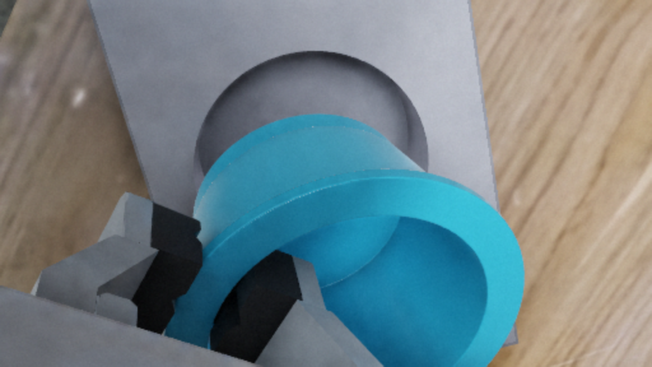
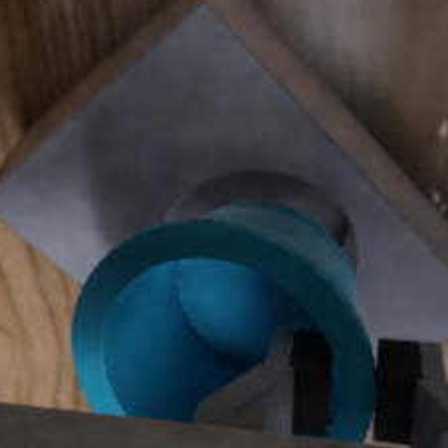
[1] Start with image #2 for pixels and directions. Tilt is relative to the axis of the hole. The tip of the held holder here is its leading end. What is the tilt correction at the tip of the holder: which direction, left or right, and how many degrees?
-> Left, 15°

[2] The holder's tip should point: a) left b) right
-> a

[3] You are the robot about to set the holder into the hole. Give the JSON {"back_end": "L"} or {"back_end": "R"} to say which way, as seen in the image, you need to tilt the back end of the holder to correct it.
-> {"back_end": "R"}

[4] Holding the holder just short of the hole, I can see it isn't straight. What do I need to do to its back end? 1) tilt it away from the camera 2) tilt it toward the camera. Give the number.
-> 1

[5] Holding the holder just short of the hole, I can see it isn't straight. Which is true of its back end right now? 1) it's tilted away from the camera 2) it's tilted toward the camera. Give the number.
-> 2

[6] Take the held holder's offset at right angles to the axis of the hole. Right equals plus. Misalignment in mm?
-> 2.3 mm

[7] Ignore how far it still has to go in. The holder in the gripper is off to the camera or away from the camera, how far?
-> To the camera, 5.2 mm.

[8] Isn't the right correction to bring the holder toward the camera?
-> No

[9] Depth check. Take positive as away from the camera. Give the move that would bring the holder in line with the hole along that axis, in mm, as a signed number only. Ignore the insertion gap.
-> +5.2
